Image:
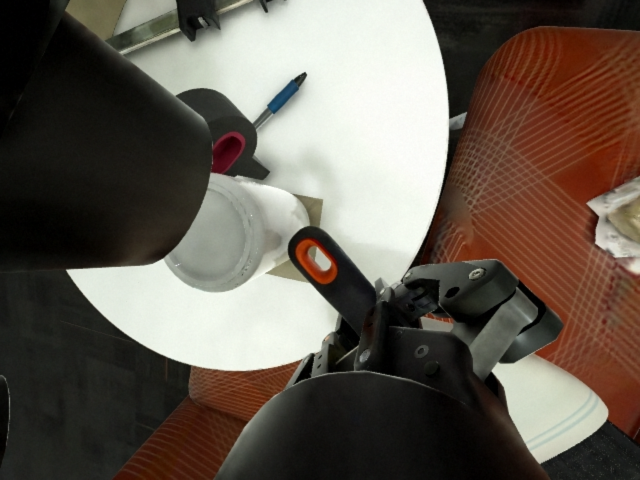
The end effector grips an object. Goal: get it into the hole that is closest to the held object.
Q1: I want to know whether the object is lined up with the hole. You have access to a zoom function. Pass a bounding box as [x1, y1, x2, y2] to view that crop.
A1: [120, 90, 400, 370]
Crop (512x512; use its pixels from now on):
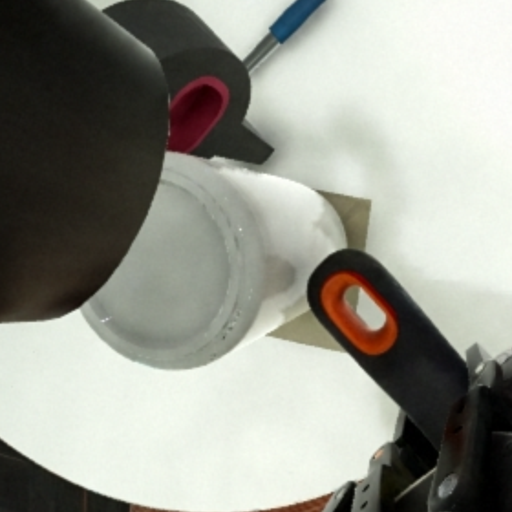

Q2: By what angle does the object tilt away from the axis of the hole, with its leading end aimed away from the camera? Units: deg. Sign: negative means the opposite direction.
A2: 0

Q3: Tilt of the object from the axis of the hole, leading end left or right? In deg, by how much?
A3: 1° left

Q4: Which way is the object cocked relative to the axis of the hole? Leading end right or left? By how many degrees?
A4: 1° left

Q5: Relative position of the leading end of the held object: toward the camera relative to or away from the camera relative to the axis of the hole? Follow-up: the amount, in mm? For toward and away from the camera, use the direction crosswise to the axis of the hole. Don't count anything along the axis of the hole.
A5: 1.7 mm away
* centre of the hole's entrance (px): x=188, y=122
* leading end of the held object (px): x=321, y=262
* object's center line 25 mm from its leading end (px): x=360, y=302
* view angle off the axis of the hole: 56°
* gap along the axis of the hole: 87.2 mm
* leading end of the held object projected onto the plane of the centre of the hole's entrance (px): x=190, y=123
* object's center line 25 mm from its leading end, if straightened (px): x=359, y=303
